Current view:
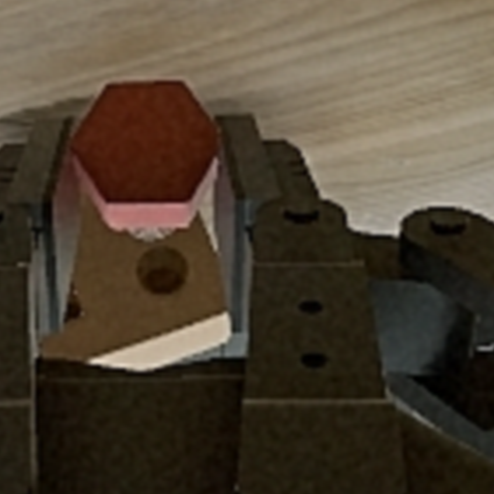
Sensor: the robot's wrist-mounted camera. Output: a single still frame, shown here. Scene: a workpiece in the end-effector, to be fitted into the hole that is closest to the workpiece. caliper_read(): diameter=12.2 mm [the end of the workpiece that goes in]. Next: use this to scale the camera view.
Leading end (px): (150, 210)
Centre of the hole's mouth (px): (162, 270)
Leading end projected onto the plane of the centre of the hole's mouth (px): (152, 285)
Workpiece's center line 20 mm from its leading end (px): (148, 172)
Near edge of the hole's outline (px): (162, 295)
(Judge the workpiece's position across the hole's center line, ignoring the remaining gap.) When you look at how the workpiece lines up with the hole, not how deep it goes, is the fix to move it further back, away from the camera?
Yes
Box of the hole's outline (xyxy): [136, 246, 188, 295]
